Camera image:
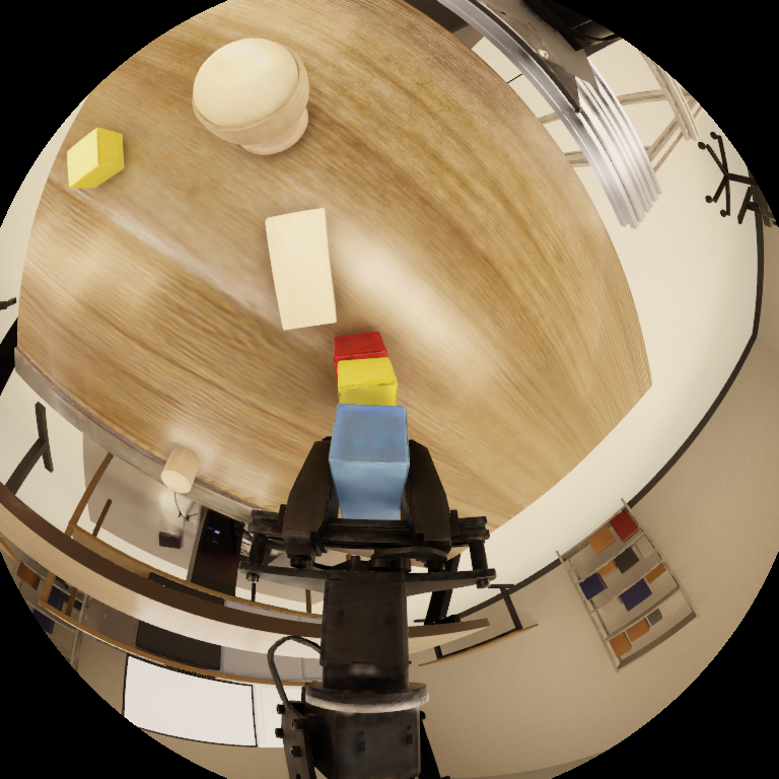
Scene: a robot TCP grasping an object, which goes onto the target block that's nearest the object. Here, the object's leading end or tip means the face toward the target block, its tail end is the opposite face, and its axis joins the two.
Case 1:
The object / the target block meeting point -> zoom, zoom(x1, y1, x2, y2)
zoom(260, 360, 450, 550)
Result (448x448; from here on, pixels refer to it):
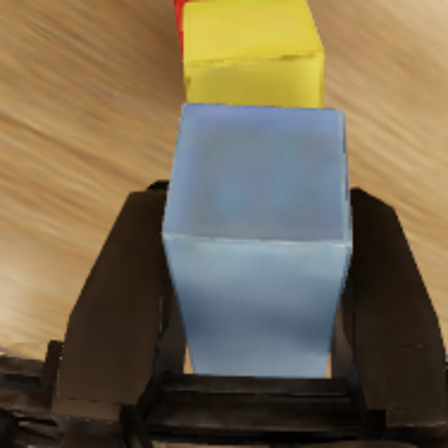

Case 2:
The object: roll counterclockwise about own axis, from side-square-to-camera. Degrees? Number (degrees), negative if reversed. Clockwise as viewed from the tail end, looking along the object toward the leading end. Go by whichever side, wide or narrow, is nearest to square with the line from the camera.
1

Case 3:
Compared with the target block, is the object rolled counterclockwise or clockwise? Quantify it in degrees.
1 degree clockwise

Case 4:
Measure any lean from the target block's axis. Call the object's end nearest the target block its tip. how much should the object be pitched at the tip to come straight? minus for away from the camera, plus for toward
-10°

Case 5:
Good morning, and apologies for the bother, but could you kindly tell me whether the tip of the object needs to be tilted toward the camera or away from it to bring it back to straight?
Away

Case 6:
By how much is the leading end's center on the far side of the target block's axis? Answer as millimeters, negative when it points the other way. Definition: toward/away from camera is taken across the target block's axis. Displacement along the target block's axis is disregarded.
0.2

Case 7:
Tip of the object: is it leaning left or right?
Right.

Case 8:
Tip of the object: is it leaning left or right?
Right.

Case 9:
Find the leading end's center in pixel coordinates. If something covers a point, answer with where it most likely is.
(263, 201)

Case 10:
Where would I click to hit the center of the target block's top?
(257, 173)

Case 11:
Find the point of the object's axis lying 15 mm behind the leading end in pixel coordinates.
(260, 260)

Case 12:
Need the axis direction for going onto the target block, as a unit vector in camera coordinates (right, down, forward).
[-0.18, -0.52, 0.83]

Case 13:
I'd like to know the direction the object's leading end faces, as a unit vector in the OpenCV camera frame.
[0.00, -0.68, 0.73]

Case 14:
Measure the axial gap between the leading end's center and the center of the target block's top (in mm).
8.9

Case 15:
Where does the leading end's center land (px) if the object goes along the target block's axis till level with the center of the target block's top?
(257, 174)
